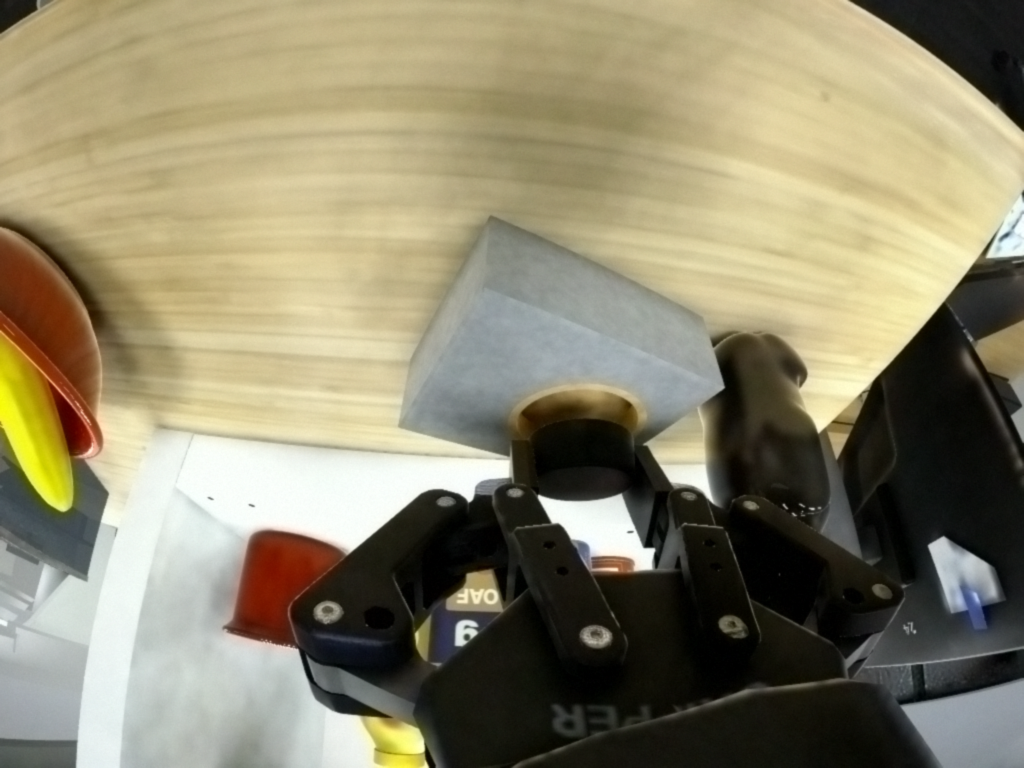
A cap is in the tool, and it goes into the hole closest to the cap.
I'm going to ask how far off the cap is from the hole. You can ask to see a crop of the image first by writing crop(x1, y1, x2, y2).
crop(450, 300, 710, 560)
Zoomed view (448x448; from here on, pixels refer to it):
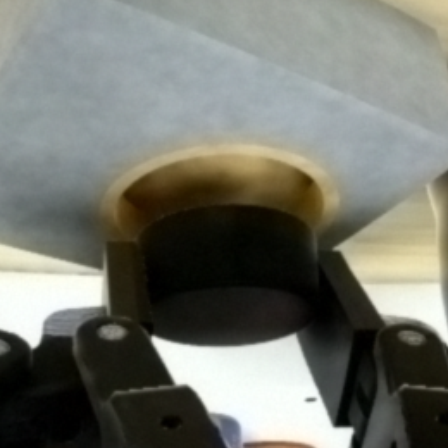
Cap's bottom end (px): (224, 246)
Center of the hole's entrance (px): (219, 215)
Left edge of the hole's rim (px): (115, 222)
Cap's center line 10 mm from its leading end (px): (226, 289)
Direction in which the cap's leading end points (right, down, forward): [0.03, -0.84, 0.54]
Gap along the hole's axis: 4 mm
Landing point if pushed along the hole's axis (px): (223, 229)
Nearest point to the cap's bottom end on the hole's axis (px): (220, 232)

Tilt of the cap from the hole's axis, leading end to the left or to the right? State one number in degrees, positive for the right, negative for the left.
1

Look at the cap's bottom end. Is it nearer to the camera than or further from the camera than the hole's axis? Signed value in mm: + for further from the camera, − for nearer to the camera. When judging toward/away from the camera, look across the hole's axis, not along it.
6

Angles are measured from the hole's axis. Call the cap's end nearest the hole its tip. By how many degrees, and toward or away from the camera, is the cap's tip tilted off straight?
3 degrees, toward the camera.

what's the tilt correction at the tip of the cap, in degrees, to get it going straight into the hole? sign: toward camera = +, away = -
-3°
